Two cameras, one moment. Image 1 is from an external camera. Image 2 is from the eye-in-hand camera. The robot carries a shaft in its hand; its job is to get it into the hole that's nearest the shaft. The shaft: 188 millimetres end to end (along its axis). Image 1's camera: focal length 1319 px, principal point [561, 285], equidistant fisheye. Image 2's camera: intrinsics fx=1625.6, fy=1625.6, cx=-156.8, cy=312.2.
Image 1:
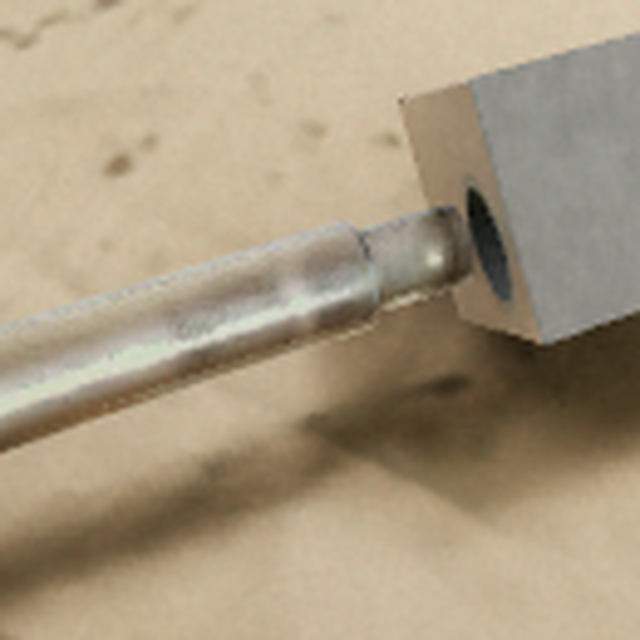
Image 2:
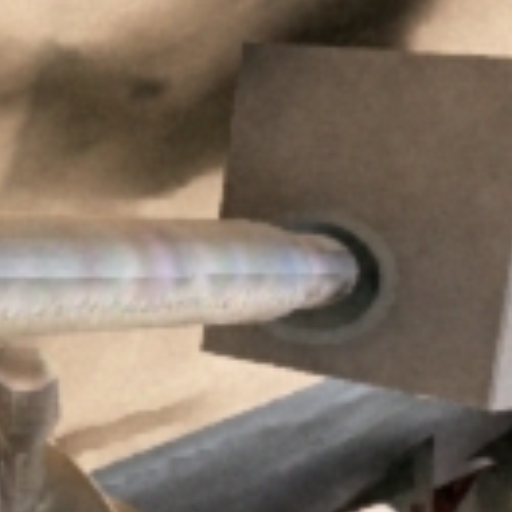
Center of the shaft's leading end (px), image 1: [461, 241]
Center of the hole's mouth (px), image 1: [488, 245]
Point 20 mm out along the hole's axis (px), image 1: [365, 285]
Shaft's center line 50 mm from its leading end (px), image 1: [144, 341]
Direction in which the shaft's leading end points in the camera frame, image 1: [0.89, -0.29, 0.35]
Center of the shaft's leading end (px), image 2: [310, 270]
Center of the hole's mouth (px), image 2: [311, 276]
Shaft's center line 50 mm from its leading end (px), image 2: [83, 276]
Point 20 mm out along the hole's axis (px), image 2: [230, 275]
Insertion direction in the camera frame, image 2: [0.69, -0.01, 0.73]
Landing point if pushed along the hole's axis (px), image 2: [324, 270]
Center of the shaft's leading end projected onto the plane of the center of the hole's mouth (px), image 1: [483, 234]
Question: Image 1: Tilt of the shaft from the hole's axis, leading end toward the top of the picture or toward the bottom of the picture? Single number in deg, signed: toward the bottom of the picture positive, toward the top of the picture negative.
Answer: +1
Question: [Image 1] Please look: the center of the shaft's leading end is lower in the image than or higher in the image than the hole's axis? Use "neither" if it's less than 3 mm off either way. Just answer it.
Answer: neither
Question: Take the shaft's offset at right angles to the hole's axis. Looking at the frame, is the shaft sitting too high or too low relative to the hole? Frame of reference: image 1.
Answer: Too high
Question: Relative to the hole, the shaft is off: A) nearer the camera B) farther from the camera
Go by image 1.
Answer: B
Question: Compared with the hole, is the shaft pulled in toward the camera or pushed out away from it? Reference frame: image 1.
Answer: Pushed out
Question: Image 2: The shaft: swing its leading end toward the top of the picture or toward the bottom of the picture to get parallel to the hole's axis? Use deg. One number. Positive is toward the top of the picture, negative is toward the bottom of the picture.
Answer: -1
